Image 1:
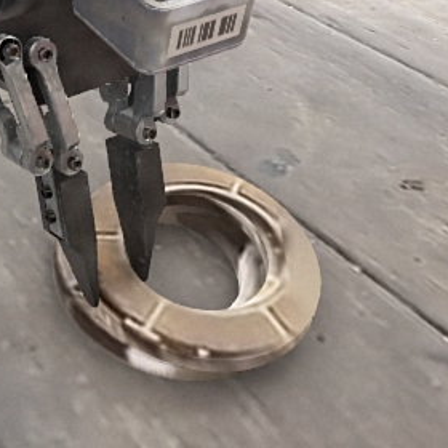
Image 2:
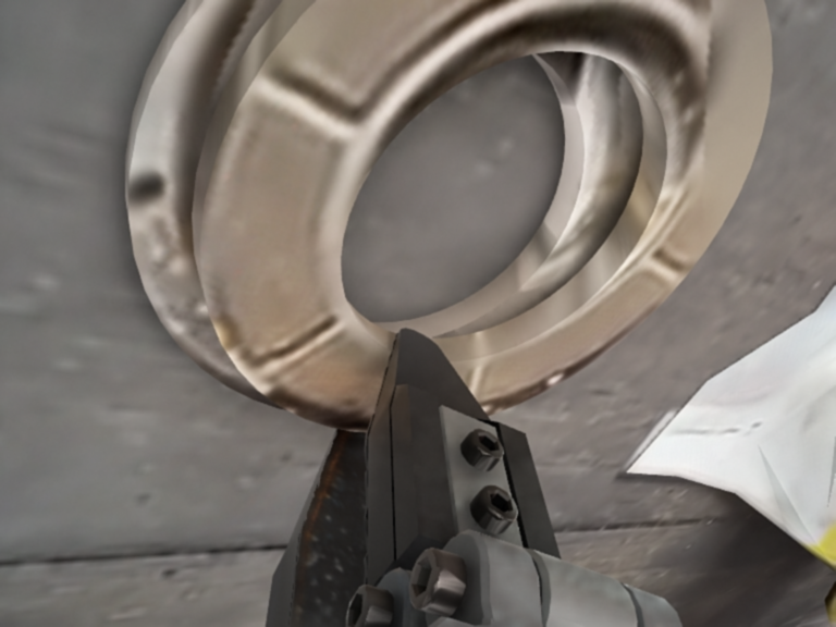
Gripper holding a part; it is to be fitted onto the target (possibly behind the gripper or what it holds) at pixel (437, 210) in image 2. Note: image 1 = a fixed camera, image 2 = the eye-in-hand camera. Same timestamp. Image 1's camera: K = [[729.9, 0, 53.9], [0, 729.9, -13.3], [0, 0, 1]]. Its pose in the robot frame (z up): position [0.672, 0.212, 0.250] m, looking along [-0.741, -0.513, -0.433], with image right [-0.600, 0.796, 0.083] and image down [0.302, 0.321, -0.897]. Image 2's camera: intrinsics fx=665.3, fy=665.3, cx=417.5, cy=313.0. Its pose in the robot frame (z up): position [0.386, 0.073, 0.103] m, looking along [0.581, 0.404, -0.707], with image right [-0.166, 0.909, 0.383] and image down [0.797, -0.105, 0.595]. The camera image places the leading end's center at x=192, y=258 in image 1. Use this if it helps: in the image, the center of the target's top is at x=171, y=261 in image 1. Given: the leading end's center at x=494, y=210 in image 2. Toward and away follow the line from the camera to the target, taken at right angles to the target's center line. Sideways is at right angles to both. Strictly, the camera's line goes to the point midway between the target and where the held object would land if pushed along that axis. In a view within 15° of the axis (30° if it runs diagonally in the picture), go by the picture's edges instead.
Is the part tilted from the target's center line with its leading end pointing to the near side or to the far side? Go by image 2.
Near side
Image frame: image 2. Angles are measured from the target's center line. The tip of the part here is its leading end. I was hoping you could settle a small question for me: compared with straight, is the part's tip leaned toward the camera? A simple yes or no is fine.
Yes
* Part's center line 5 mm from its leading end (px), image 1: x=194, y=250
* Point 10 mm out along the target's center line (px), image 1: x=174, y=244
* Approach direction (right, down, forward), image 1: [-0.08, 0.90, 0.43]
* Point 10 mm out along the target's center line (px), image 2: x=461, y=238
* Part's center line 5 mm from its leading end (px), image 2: x=507, y=225
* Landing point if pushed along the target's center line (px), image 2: x=480, y=195
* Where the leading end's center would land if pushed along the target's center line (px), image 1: x=190, y=267
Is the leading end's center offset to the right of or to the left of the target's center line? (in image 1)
Right
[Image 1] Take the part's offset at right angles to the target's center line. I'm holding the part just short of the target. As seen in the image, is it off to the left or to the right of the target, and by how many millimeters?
To the right, 9 mm
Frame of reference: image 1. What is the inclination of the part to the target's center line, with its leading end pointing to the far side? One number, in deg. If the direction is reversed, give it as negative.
3.8
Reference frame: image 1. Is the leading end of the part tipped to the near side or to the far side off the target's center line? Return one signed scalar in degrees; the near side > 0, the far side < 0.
-3.8
